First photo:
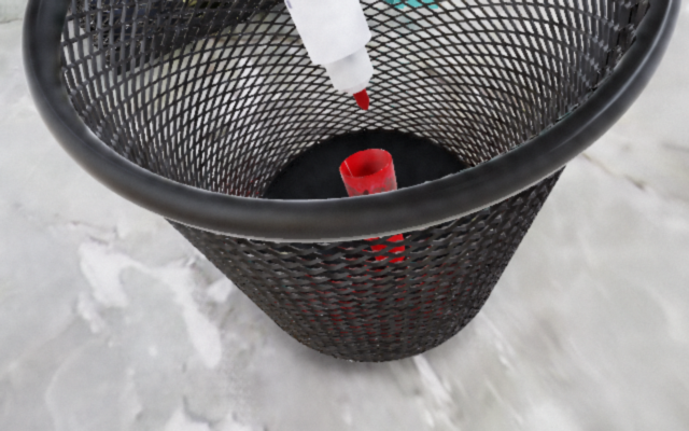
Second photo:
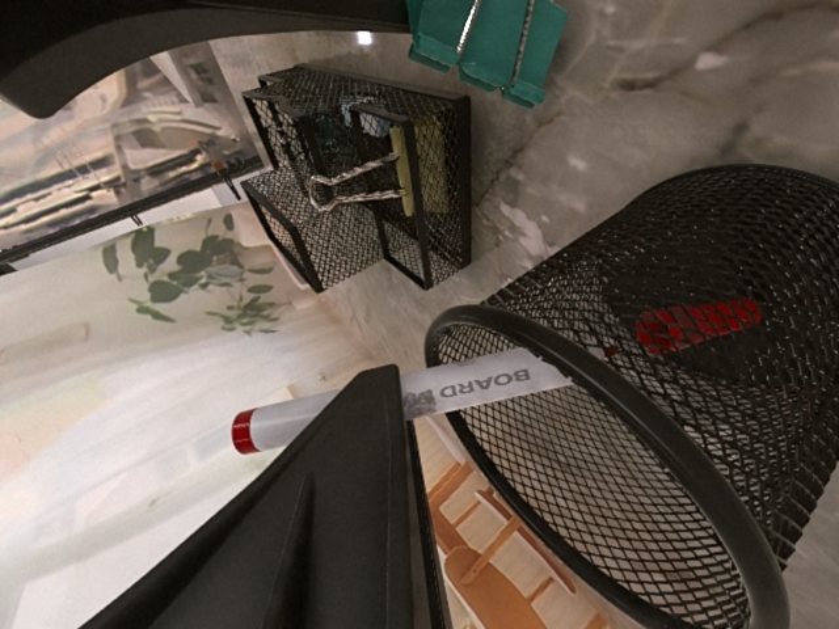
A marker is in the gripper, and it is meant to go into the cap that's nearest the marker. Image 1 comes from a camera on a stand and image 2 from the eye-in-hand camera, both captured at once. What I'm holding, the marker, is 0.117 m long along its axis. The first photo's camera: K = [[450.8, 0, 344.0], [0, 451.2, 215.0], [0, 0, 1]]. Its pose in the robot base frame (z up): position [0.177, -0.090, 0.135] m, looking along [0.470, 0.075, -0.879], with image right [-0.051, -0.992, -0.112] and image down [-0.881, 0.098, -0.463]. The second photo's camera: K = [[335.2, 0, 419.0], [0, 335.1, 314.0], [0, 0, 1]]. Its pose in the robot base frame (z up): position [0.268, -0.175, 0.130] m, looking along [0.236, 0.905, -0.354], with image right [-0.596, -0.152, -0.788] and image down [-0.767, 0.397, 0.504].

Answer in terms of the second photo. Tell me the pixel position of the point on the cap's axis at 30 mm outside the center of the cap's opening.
(564, 351)
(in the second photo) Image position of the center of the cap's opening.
(652, 332)
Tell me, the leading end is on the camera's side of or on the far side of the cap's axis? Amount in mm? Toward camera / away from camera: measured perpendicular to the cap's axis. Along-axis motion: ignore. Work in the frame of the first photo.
3.8 mm to the camera's side
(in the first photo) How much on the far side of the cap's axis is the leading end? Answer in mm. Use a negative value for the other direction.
-3.8
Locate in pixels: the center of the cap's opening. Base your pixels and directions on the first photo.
(365, 162)
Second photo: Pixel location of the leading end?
(618, 349)
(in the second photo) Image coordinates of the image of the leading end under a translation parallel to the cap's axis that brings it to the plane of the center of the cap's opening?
(666, 339)
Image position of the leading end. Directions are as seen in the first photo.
(366, 109)
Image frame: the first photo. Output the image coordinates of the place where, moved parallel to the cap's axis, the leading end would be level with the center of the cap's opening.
(380, 166)
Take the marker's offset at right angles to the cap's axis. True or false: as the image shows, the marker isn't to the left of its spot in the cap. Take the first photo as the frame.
True
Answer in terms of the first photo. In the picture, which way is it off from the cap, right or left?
right
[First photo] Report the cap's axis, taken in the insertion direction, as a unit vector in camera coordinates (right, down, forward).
[0.25, 0.77, 0.59]
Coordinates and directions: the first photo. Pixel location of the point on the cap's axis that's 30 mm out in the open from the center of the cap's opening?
(334, 49)
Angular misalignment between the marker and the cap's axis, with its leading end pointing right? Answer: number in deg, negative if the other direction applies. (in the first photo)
8
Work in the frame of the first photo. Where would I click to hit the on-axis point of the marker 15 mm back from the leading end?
(341, 49)
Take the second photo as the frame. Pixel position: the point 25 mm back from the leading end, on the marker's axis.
(536, 367)
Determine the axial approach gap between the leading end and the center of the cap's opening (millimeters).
15.8
